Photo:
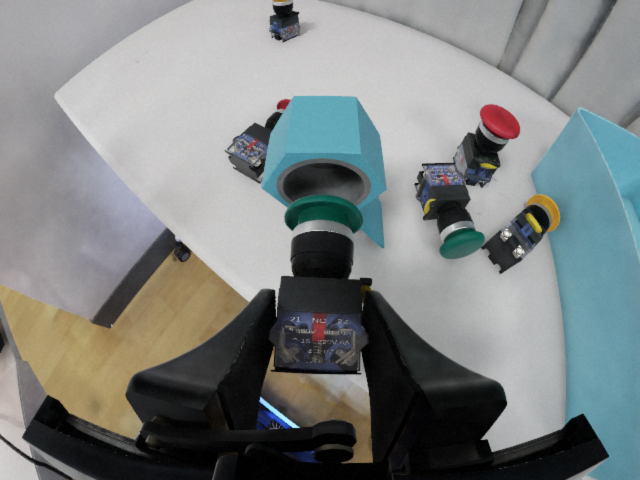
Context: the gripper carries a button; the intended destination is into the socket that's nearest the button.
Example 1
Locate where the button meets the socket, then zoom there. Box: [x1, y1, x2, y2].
[190, 90, 520, 420]
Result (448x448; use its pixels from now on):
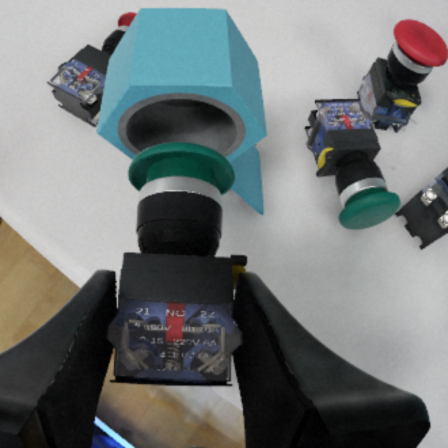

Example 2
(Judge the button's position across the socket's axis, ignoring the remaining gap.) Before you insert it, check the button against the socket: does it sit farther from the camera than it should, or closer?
Closer

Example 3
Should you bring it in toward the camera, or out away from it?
Out away from it

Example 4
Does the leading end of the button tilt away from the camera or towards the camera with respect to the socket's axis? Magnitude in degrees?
1.2 degrees away

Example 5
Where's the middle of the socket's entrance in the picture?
(181,134)

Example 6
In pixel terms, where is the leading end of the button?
(181,165)

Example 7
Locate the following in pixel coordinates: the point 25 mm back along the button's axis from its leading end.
(178,229)

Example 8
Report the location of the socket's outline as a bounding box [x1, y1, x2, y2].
[126, 98, 236, 162]

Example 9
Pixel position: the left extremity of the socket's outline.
(126,133)

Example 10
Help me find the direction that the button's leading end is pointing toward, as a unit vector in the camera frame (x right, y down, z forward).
[0.05, -0.90, 0.43]

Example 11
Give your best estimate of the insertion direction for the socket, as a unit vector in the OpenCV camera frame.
[0.03, -0.91, 0.41]

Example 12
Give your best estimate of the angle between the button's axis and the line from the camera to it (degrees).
58.9

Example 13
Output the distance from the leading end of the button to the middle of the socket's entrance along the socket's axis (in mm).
16

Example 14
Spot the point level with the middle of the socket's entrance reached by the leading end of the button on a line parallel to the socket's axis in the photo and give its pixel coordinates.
(182,129)
